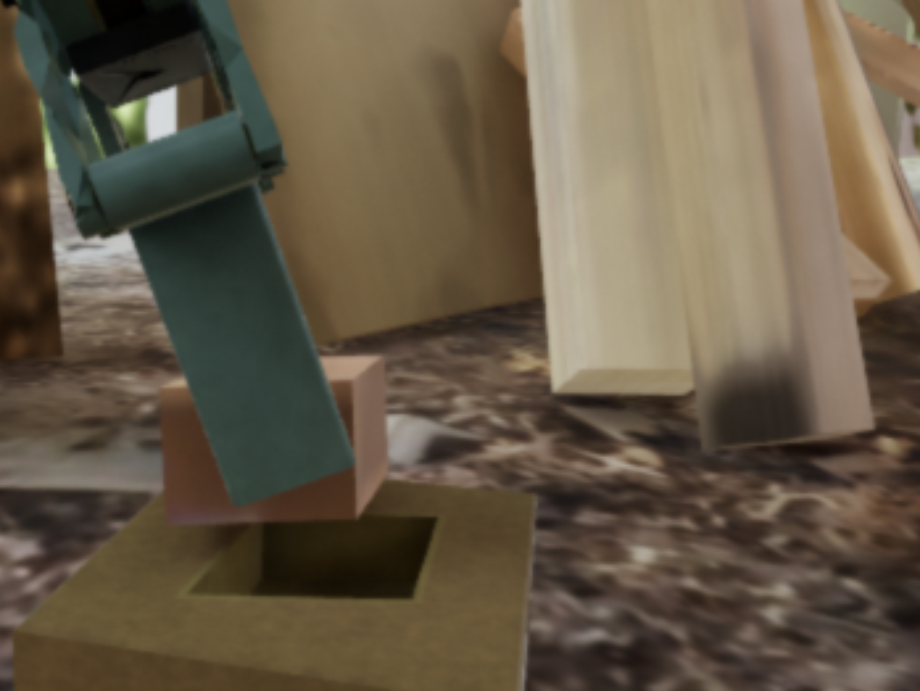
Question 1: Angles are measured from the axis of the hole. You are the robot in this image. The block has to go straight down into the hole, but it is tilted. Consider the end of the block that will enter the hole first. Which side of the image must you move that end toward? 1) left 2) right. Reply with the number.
1
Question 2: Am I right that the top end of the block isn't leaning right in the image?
Yes
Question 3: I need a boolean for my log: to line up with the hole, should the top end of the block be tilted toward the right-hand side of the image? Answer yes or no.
yes
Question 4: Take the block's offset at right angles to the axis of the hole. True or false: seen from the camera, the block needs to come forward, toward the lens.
True
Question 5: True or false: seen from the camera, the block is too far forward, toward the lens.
False
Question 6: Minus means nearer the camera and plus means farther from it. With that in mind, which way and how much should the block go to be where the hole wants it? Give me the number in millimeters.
-16.6 mm
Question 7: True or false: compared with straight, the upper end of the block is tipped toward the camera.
False
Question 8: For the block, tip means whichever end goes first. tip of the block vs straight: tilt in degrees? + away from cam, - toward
-6°
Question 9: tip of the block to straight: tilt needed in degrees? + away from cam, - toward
+6°
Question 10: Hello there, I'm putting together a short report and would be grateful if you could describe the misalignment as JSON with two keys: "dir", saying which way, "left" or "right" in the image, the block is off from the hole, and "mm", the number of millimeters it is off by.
{"dir": "left", "mm": 7.5}
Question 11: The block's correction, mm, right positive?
7.5 mm
